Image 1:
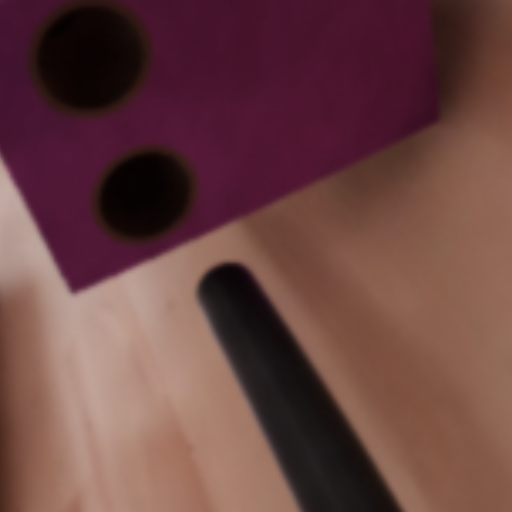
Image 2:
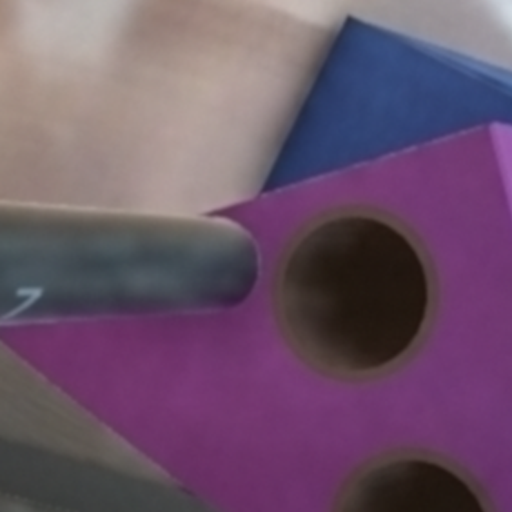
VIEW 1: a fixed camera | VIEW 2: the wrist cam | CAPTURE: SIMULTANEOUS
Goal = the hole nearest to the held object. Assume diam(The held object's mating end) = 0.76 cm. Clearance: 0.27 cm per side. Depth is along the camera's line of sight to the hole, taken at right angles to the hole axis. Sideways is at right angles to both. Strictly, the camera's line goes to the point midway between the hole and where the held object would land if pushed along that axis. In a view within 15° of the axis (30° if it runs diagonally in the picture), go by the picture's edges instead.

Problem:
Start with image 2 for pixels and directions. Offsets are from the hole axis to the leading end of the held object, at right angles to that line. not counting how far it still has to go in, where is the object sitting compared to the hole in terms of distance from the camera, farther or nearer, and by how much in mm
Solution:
farther, 3.3 mm
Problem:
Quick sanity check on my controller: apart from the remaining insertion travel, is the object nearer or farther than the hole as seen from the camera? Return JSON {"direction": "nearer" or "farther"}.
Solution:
{"direction": "farther"}
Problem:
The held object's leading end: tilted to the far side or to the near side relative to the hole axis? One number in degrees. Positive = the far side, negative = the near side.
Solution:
2
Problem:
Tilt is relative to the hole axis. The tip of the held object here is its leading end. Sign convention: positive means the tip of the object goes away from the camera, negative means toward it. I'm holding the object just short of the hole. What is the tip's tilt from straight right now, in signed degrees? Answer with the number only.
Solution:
2
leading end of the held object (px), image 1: (218, 279)
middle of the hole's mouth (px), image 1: (145, 196)
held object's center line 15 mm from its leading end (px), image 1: (271, 368)
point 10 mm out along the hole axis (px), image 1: (170, 235)
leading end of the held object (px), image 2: (227, 265)
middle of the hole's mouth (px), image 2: (353, 293)
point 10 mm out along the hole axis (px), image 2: (305, 294)
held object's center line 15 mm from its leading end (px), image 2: (139, 264)
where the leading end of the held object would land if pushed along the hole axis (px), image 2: (316, 265)
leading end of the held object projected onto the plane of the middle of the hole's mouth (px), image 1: (169, 206)
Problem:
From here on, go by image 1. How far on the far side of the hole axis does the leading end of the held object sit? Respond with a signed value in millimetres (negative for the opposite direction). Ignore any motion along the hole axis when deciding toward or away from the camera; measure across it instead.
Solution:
3.6
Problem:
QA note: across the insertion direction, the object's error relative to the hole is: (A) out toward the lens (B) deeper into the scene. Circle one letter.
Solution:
B
